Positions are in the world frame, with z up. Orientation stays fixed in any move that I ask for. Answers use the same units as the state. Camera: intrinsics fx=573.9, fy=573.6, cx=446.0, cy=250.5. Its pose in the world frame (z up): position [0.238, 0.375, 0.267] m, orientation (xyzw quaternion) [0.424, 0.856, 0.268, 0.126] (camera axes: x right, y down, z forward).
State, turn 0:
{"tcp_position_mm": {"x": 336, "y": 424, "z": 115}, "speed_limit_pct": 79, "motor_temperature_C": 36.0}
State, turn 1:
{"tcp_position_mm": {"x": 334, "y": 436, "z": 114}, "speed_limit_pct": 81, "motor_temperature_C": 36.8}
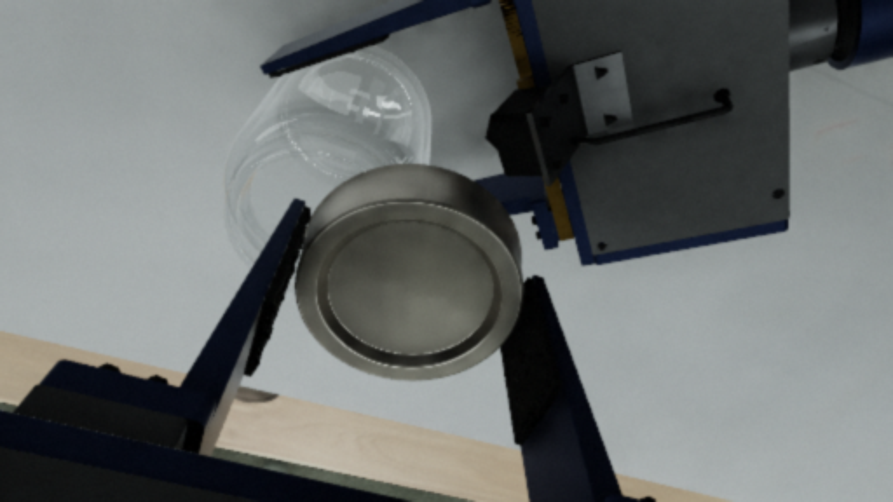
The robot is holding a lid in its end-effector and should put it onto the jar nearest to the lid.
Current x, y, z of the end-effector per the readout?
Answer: {"x": 334, "y": 436, "z": 114}
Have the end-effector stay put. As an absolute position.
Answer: {"x": 334, "y": 436, "z": 114}
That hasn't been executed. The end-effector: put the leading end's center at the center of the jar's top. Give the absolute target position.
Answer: {"x": 347, "y": 405, "z": 108}
